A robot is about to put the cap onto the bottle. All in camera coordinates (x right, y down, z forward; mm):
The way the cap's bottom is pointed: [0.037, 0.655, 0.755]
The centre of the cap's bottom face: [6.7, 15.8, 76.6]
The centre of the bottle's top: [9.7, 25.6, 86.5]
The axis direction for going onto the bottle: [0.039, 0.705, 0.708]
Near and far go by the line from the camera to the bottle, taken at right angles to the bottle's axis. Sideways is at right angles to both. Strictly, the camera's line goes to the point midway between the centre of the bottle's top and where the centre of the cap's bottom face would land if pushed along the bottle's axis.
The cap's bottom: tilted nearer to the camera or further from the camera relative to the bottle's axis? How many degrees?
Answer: further, 3.9°
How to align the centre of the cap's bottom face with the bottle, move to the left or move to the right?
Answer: right
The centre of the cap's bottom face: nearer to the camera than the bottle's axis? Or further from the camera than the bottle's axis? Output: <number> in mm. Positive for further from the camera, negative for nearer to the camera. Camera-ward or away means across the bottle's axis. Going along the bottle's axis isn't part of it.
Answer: 0
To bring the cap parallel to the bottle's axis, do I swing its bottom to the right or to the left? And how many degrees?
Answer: right, 0.6°
